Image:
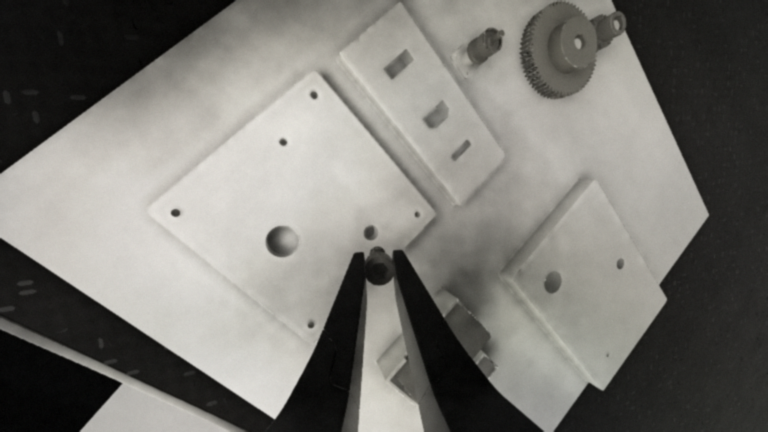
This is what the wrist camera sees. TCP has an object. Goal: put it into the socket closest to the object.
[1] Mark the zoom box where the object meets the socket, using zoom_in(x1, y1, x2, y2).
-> zoom_in(340, 190, 440, 290)
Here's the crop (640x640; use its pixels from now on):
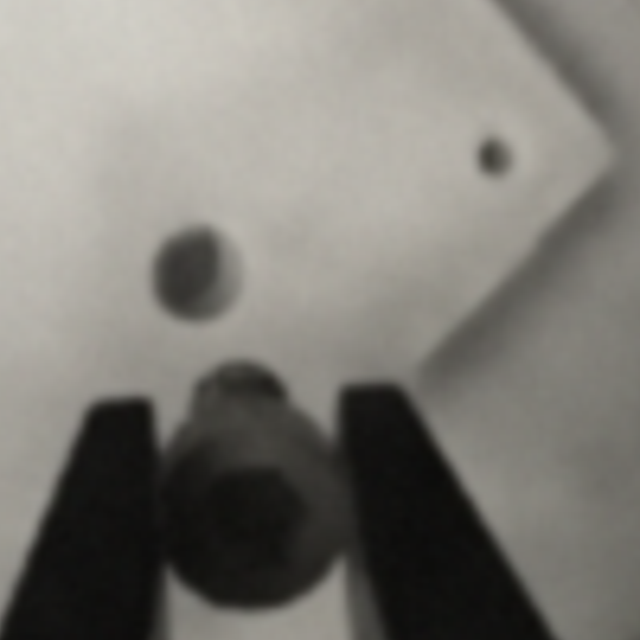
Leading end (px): x=238, y=408
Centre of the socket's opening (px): x=200, y=274
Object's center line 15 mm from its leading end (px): x=245, y=461
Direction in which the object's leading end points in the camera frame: [-0.06, -0.12, 0.99]
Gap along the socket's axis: 23.3 mm
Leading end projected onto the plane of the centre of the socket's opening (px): x=167, y=354
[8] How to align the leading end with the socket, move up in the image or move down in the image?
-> Up
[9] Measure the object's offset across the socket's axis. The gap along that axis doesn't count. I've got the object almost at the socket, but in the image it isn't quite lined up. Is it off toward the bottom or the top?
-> bottom
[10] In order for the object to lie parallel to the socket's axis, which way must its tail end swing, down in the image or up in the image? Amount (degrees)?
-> Up, 2°
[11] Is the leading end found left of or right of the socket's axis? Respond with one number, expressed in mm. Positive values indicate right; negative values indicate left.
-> -3.2
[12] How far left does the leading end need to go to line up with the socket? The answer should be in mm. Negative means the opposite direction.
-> -3.2
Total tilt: 15°
